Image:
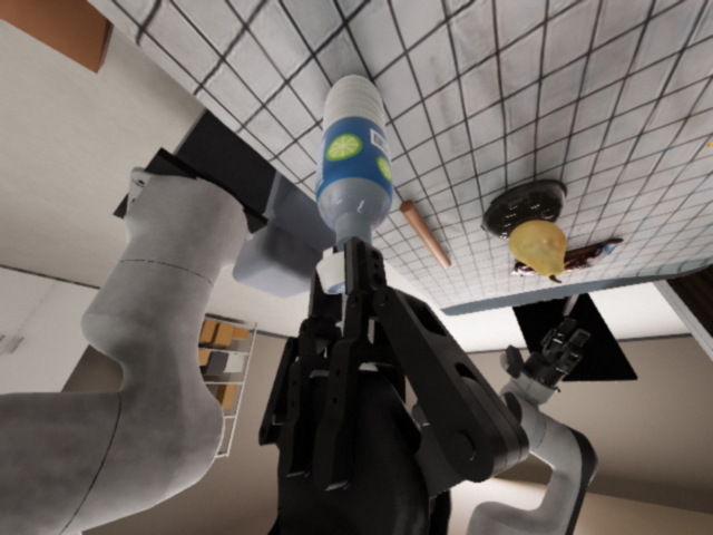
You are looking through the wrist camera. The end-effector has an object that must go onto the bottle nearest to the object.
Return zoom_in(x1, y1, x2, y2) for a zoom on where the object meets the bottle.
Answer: zoom_in(250, 180, 380, 310)
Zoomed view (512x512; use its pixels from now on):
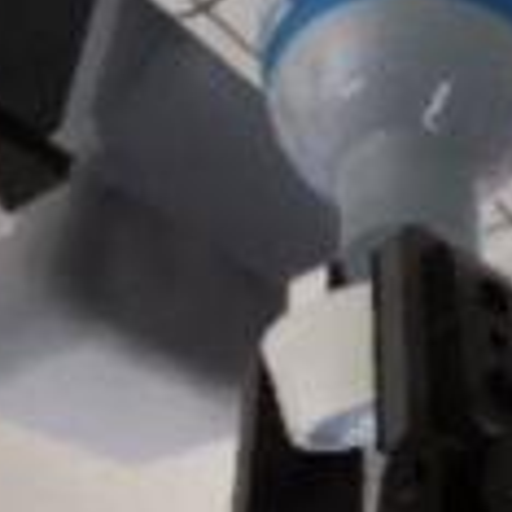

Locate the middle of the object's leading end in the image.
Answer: (352, 324)

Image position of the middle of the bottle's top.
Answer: (411, 265)

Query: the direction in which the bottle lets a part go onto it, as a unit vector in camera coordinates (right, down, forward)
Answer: [-0.01, -0.87, 0.50]

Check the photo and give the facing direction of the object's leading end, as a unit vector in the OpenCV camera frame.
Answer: [-0.30, -0.89, 0.33]

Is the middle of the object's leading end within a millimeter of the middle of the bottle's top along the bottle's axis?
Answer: no

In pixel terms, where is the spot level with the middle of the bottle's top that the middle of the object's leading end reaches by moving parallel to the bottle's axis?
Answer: (355, 265)

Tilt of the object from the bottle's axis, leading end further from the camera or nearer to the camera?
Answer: nearer

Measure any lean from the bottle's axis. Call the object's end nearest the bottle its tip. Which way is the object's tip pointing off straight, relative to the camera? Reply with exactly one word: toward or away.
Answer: toward

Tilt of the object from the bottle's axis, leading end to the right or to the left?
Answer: left

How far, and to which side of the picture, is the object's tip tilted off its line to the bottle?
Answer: 17.6° to the left
